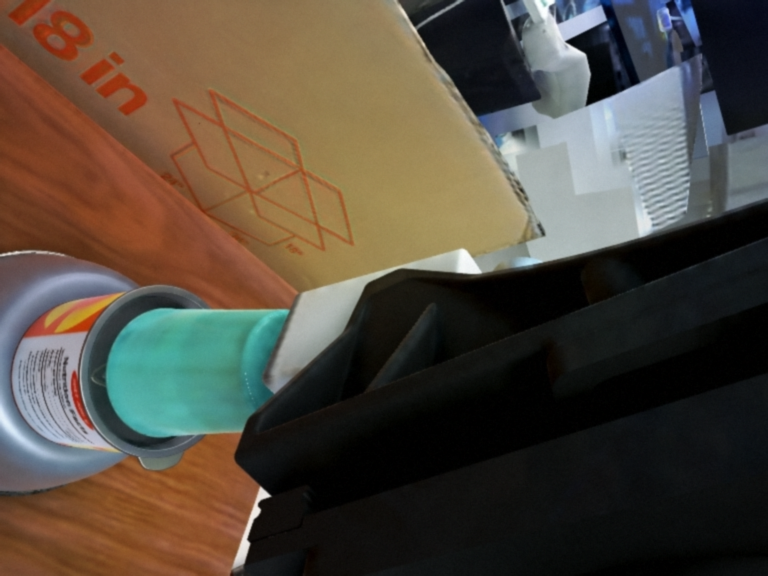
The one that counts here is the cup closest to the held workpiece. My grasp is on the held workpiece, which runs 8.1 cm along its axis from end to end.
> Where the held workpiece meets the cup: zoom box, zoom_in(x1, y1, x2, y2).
zoom_in(200, 270, 420, 490)
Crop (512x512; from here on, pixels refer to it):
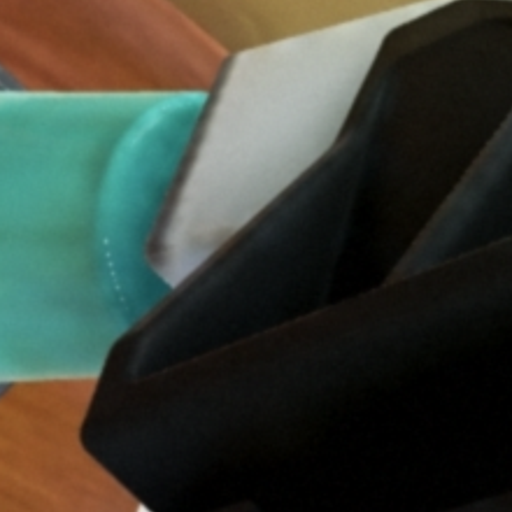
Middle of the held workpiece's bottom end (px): (266, 230)
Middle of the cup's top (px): (212, 230)
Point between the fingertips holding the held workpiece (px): (499, 110)
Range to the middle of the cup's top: 19.4 cm
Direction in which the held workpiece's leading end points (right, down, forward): [-0.82, 0.28, 0.50]
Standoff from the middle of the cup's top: 10 mm
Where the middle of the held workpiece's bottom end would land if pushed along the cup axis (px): (212, 231)
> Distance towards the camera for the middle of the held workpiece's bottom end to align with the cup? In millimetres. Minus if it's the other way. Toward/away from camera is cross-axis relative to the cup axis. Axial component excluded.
0
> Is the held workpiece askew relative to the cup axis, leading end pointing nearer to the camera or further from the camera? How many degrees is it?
3° nearer
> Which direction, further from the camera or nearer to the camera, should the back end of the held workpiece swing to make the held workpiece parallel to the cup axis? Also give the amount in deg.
3° nearer
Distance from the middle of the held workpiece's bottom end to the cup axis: 0 mm
